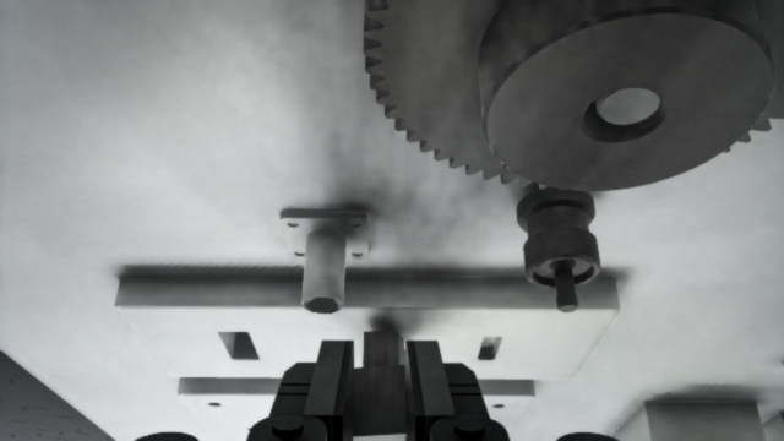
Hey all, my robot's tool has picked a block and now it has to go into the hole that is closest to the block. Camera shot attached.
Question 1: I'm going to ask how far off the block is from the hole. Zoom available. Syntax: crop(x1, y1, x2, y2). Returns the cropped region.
crop(260, 201, 500, 441)
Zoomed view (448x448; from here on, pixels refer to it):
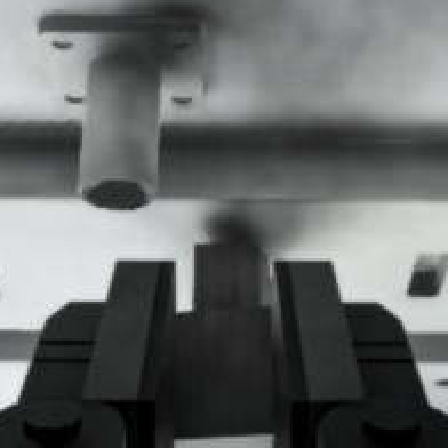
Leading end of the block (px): [237, 270]
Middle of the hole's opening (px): [233, 273]
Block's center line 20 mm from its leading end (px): [236, 419]
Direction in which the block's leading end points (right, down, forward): [0.00, -0.81, 0.59]
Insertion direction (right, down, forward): [0.00, -0.86, 0.52]
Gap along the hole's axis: 3 mm
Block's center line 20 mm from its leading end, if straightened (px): [235, 424]
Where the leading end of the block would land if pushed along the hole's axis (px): [237, 248]

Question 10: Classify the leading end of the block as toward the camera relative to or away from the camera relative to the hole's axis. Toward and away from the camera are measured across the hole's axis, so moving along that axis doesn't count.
Toward

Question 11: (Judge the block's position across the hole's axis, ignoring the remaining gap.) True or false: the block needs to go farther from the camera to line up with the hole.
True

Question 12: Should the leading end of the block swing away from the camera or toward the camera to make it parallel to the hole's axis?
Toward

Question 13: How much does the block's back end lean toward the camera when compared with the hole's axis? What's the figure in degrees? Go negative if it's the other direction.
+4.9
